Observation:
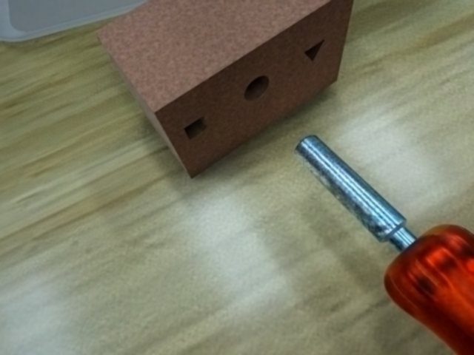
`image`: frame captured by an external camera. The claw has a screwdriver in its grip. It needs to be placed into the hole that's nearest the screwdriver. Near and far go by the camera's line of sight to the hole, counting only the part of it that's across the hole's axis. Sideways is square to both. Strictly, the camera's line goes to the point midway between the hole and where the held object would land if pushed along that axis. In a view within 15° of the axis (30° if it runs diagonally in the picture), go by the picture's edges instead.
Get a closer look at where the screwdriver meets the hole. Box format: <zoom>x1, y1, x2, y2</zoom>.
<zoom>170, 40, 400, 270</zoom>
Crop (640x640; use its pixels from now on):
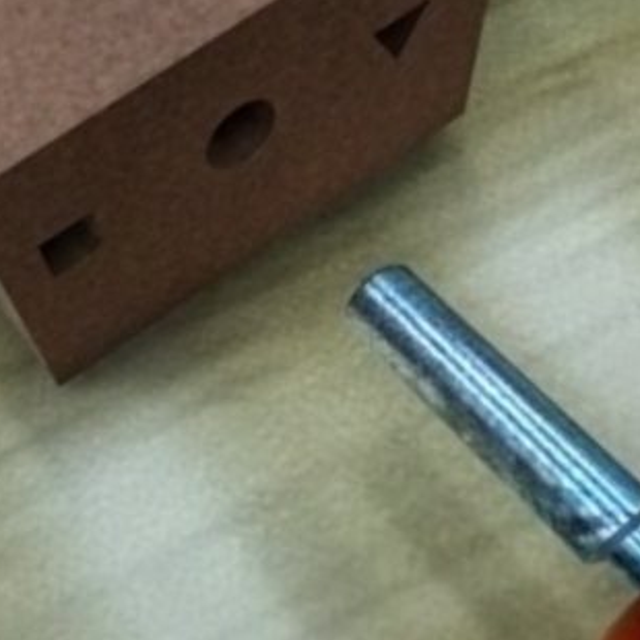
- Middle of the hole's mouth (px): (240, 135)
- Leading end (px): (374, 294)
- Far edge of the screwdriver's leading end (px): (385, 305)
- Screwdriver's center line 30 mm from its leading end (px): (552, 465)
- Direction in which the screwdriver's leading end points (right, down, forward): [-0.57, -0.68, 0.47]
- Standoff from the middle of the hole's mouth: 28.2 mm
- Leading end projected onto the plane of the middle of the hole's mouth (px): (240, 151)

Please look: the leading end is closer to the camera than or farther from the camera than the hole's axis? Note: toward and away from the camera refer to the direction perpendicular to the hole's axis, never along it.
Farther

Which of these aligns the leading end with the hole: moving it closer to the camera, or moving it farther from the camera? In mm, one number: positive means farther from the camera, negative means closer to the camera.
-2.7

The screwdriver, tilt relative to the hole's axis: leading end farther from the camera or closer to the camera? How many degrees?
Farther, 4°

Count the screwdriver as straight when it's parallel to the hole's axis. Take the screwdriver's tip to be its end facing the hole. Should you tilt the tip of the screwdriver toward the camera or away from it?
toward

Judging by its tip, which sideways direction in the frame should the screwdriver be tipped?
Right

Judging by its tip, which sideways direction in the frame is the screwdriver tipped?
Left
